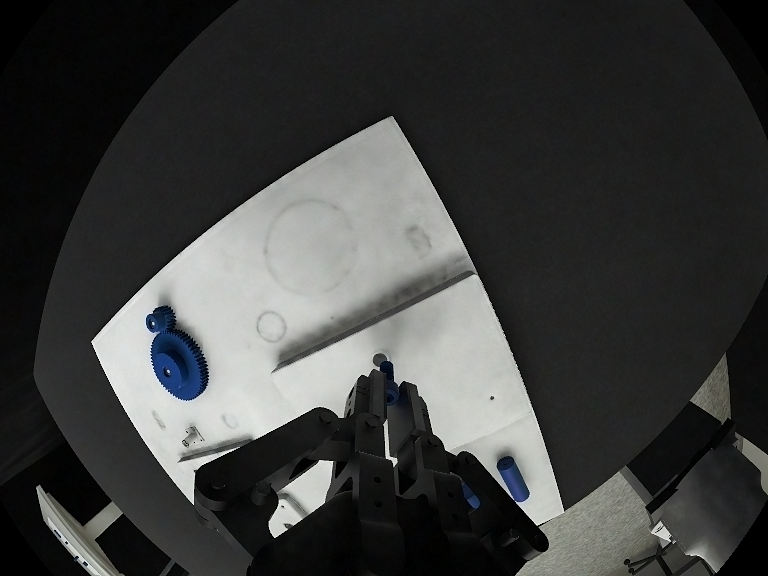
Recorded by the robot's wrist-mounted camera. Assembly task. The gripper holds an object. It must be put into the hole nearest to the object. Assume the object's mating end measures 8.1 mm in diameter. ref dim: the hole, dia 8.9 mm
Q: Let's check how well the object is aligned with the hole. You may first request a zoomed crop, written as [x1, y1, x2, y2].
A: [350, 340, 450, 440]
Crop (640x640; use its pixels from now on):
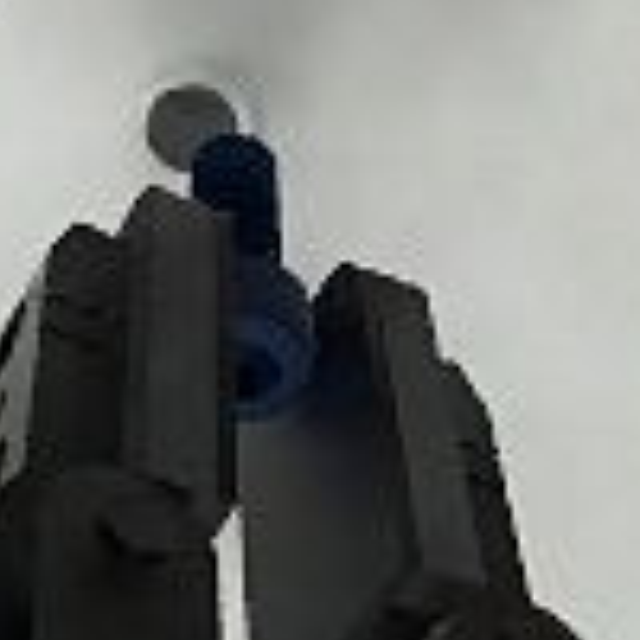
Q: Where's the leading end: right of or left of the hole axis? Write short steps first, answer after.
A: Leading end at (233, 164), hole at (191, 129)
Gap along the axis ≈ 7.1 mm
Pushed straight in, it lands at (238, 136)
Its miss has a component of 47.5 px right
Scale that way ≈ 10.42 px/mm
Offset = 47.5 / 10.42 = 4.6 mm
Answer: right
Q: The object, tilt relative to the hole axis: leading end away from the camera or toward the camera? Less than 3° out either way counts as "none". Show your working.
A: Leading end at (233, 164)
20 mm back along its center line: (235, 307)
If it were straight, that would be at (215, 257)
The difference has a component of 48.9 px away from the camera
At about 10.55 px/mm, that's 48.9 / 10.55 = 4.6 mm
Its tail end leans asin(4.6 / 20) = 13° that way, so its leading end points toward the camera
Answer: toward
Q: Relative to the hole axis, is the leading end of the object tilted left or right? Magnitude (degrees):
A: left, 7°
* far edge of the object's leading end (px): (224, 198)
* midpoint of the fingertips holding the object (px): (234, 367)
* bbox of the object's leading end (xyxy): [189, 129, 277, 199]
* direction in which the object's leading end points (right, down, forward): [0.00, -0.39, 0.92]
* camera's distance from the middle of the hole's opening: 18.7 cm
